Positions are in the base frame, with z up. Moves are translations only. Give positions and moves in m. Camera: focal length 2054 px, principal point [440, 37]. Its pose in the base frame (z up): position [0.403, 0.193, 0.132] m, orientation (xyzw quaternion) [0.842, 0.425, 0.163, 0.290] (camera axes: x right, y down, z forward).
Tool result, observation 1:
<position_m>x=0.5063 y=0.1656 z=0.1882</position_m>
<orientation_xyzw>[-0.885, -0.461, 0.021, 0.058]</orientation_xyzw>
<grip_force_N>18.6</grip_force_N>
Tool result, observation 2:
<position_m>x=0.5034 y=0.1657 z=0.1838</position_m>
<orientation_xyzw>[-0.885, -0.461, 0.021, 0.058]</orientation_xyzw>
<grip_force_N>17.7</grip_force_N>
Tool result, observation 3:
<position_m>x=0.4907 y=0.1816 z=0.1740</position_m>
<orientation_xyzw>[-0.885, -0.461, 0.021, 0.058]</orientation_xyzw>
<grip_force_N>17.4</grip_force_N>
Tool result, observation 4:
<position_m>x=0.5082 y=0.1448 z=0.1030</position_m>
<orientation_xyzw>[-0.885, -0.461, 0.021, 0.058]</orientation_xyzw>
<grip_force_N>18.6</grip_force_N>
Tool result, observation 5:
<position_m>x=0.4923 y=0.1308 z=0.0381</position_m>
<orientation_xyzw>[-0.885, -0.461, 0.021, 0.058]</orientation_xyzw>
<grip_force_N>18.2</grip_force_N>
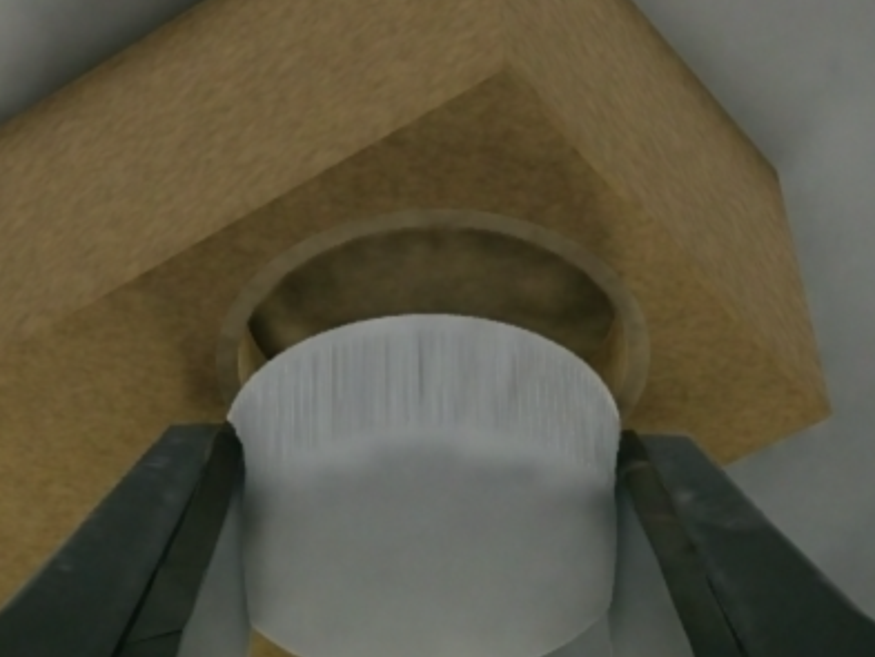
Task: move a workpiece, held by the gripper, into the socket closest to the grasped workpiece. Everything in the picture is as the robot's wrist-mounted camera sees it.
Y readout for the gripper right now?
0.1308
